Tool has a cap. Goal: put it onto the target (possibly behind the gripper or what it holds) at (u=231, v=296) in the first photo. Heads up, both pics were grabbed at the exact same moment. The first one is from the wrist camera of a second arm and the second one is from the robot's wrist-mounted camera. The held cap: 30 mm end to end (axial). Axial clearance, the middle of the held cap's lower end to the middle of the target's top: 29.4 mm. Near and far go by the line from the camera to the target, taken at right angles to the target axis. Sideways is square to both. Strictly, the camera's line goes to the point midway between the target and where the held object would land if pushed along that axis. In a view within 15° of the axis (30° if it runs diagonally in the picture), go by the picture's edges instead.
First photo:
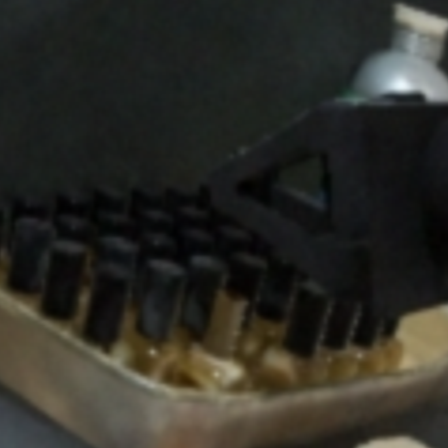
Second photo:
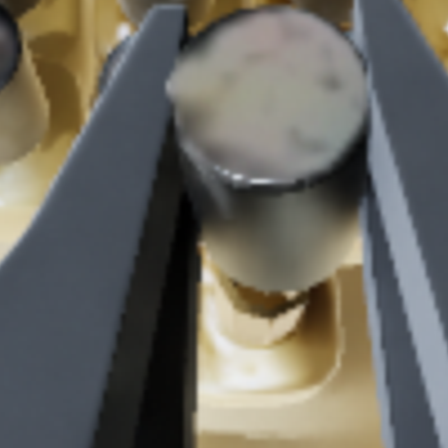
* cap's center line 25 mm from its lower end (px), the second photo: [271, 116]
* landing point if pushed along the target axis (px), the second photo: [265, 273]
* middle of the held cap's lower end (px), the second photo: [279, 218]
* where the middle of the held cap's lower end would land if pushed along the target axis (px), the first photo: [231, 296]

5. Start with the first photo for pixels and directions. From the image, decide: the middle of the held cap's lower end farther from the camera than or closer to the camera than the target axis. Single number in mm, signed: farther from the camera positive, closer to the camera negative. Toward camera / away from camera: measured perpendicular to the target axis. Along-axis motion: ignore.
0.0
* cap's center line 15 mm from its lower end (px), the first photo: [251, 189]
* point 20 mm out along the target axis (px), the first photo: [243, 249]
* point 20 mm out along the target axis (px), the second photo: [274, 239]

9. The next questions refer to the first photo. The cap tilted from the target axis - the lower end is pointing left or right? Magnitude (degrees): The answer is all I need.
right, 7 degrees
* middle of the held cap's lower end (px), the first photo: [248, 226]
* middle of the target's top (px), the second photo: [265, 273]

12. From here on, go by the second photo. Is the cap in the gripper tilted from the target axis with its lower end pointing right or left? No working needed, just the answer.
right

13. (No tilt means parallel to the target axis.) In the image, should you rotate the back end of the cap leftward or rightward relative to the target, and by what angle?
Rightward, 5°
